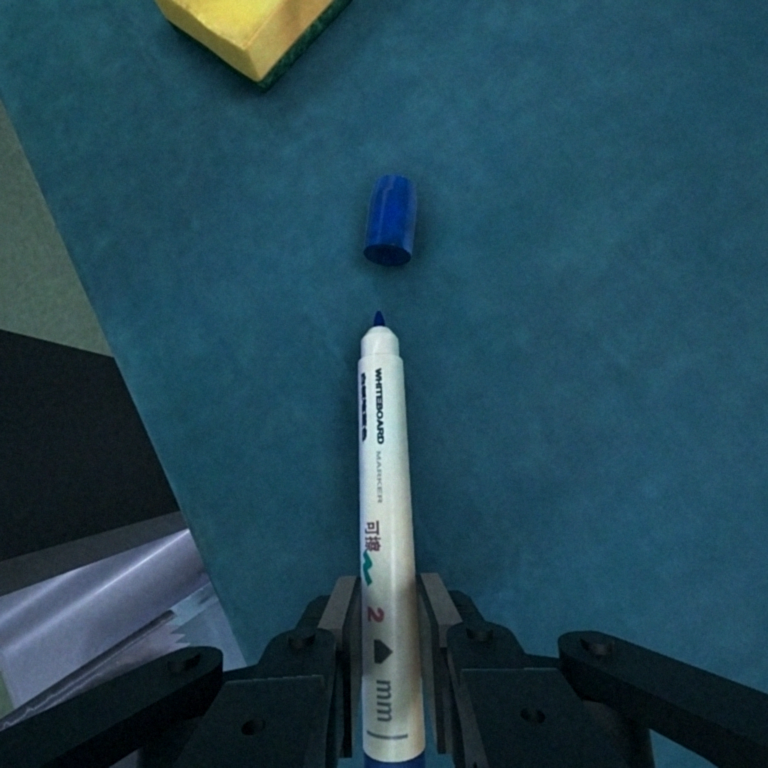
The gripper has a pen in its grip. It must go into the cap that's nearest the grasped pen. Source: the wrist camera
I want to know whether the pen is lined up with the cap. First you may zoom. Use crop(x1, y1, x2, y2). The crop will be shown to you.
crop(300, 200, 510, 410)
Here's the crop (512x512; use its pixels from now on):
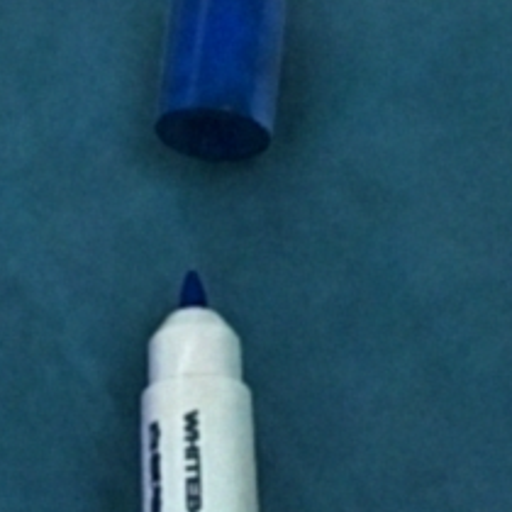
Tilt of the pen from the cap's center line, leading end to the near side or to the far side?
far side
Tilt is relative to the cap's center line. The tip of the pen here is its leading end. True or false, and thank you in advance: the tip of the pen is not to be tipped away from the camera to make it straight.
True
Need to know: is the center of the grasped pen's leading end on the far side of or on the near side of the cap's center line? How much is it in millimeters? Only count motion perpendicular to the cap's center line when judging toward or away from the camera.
near side, 8.2 mm
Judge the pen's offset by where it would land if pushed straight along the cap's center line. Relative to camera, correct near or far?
Far
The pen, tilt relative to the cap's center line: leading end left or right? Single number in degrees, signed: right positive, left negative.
-7
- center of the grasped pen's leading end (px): [191, 274]
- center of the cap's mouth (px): [212, 137]
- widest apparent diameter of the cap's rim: 85 px
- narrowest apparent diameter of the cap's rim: 38 px
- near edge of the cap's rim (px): [215, 117]
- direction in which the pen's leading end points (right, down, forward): [-0.04, -0.93, 0.36]
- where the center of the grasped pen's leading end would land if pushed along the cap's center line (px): [210, 113]
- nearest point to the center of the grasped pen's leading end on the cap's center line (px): [195, 290]
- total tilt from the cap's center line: 17°
